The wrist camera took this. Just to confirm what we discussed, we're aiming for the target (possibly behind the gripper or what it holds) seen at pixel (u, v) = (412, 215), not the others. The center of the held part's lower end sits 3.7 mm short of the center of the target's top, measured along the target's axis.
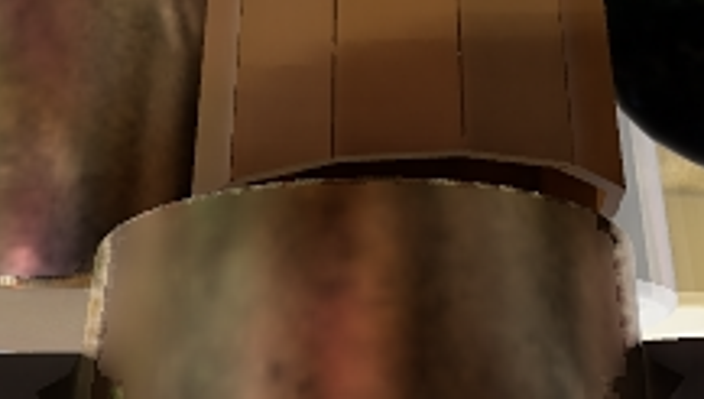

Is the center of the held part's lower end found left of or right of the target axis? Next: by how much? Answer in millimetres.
left, 3 mm
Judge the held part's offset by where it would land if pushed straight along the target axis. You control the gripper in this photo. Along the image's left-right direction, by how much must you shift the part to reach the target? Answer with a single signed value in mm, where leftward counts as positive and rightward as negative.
-3 mm
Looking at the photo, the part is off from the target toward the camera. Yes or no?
Yes
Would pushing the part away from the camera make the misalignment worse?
No
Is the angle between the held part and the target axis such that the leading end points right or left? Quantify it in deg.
right, 1 degree
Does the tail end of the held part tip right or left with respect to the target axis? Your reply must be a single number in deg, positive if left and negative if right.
1
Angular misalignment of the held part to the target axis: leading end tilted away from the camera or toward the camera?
away
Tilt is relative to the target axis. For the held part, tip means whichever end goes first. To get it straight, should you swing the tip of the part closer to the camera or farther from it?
closer
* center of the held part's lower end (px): (369, 260)
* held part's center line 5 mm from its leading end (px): (368, 331)
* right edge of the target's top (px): (626, 206)
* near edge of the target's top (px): (415, 152)
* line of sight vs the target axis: 77 degrees
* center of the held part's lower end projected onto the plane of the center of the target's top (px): (368, 211)
